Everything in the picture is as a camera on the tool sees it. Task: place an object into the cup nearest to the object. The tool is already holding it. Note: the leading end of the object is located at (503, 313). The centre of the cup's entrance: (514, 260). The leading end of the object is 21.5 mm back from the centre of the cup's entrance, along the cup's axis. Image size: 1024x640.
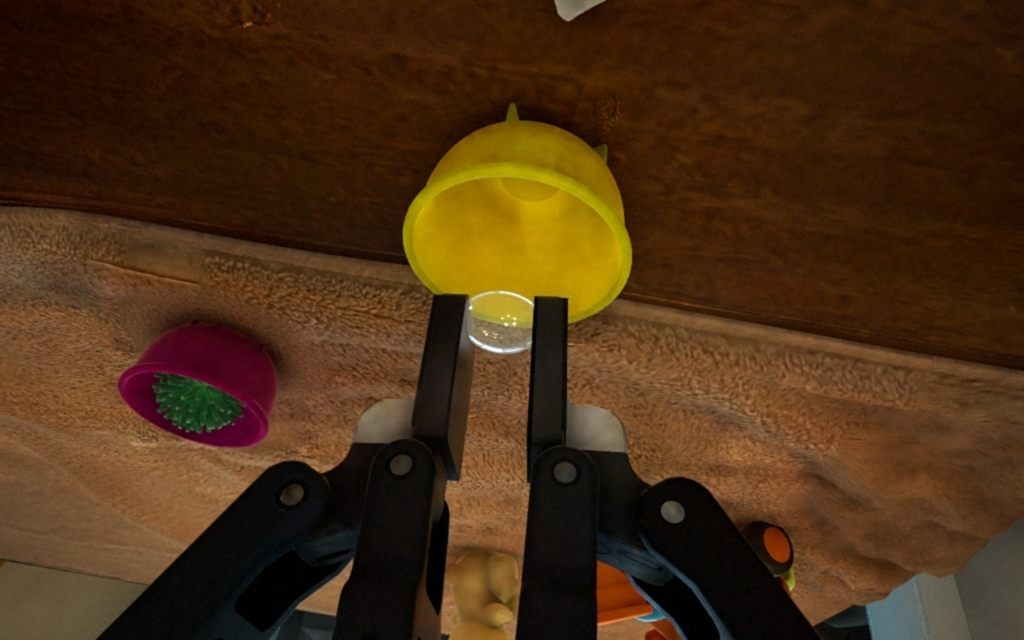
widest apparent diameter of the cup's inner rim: 212 px
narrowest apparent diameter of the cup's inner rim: 142 px
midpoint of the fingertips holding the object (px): (503, 322)
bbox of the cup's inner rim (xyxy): [412, 177, 620, 323]
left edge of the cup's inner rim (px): (411, 240)
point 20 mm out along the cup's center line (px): (503, 320)
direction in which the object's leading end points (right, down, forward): [0.06, -0.77, 0.64]
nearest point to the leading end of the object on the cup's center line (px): (502, 325)
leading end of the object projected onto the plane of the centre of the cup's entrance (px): (515, 247)
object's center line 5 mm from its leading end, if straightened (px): (499, 330)
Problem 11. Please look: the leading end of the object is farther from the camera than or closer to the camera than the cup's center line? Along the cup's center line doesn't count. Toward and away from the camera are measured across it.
closer
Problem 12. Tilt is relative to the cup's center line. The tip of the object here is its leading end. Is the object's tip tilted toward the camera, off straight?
No.
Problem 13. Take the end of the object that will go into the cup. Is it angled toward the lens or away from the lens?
Away from the lens
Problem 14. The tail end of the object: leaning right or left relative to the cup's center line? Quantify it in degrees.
right, 4°
